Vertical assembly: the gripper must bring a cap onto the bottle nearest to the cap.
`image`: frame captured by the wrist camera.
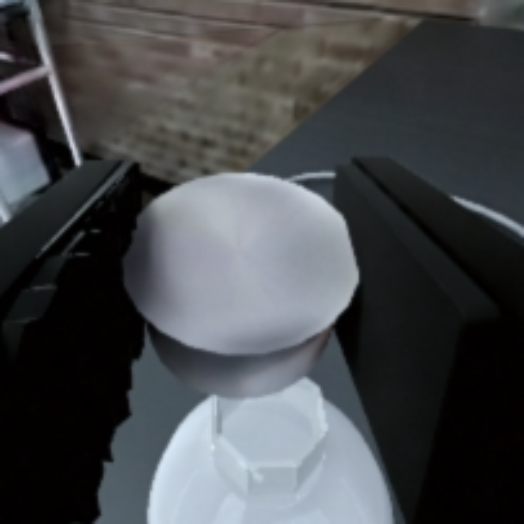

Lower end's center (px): (238, 311)
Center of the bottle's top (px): (267, 410)
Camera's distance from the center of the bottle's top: 10.6 cm
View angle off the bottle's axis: 29°
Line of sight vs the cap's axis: 34°
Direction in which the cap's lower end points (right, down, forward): [0.01, 0.67, 0.74]
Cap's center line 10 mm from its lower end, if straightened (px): (236, 269)
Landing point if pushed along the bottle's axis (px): (245, 408)

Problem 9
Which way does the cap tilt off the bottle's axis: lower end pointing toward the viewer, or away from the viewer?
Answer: Away

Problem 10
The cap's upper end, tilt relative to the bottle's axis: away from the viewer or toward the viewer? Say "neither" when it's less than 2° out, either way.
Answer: Toward

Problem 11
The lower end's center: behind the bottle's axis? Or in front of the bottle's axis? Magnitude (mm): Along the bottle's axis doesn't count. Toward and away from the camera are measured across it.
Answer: 0.4 mm behind

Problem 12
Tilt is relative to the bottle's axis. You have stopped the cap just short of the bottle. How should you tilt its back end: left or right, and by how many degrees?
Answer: Left, 3°
